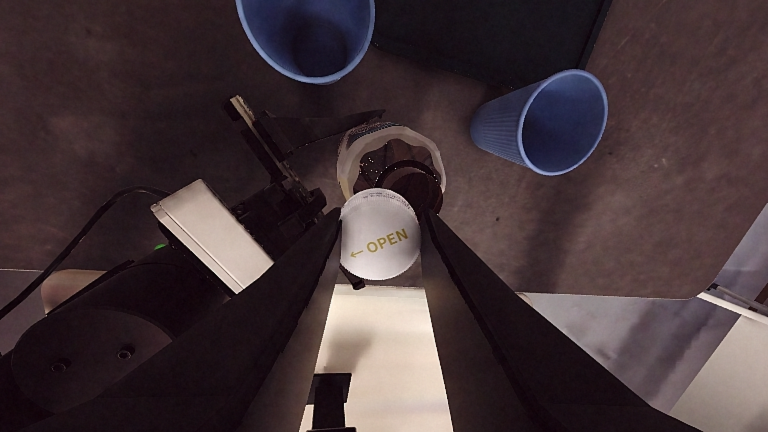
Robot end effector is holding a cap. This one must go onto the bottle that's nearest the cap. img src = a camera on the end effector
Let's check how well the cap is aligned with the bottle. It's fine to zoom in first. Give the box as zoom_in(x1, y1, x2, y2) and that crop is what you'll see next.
zoom_in(280, 90, 550, 360)
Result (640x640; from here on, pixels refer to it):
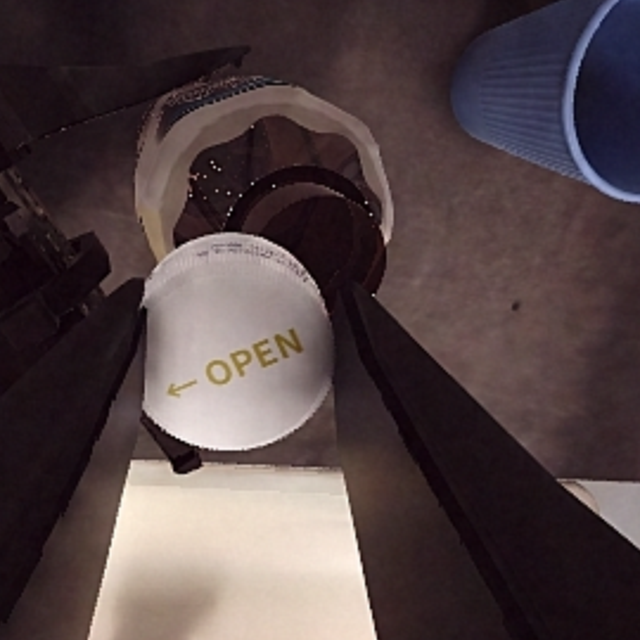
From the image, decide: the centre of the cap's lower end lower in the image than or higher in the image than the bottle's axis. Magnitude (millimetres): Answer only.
7 mm lower
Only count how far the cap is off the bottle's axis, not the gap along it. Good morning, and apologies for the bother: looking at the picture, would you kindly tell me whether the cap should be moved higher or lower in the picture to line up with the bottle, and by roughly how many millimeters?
Higher, by 7 mm
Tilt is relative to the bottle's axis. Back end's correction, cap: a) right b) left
a
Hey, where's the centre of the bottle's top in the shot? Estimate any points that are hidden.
(319, 265)
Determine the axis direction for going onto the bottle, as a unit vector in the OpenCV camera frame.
[-0.17, -0.33, 0.93]
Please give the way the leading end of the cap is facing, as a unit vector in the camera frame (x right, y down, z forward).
[-0.03, -0.36, 0.93]
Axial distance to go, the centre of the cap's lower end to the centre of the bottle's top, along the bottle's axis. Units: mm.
6 mm
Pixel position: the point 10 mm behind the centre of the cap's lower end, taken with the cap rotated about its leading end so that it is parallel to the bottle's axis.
(239, 346)
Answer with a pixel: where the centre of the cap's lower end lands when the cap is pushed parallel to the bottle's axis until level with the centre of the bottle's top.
(225, 308)
